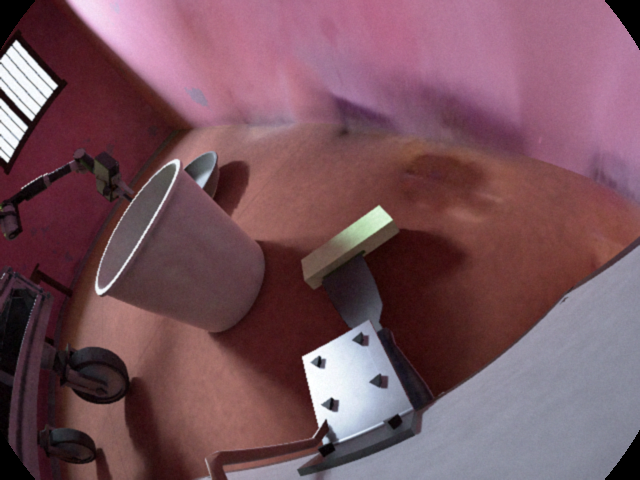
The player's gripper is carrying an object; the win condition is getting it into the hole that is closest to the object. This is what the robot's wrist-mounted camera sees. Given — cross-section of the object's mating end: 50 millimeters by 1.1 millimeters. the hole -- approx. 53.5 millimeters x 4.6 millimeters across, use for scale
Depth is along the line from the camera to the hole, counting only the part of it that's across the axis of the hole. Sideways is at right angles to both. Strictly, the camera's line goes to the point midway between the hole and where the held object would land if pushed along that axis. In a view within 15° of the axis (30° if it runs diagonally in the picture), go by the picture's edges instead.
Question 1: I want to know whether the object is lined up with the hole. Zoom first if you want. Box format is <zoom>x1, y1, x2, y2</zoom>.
<zoom>280, 250, 400, 370</zoom>
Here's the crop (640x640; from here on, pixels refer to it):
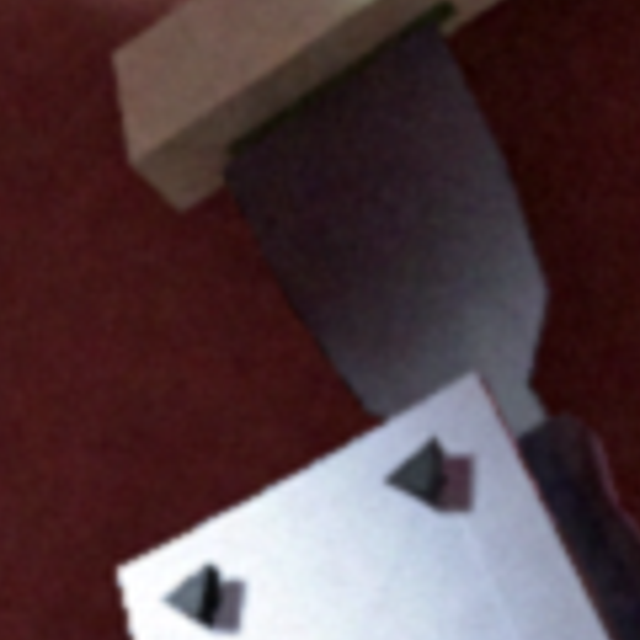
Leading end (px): [327, 97]
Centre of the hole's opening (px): [339, 82]
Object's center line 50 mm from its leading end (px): [417, 273]
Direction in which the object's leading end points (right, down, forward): [-0.23, -0.49, 0.84]
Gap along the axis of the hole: 5 mm
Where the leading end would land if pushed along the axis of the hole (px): [322, 83]
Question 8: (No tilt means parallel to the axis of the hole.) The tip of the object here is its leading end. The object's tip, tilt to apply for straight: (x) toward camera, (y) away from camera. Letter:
y
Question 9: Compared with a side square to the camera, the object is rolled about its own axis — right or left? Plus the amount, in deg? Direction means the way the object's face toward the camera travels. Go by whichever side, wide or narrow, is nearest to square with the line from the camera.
Left, 9.9 deg
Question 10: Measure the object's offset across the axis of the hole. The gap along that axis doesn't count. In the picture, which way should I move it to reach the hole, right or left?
right
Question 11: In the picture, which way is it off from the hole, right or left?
left
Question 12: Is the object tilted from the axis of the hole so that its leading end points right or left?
Left
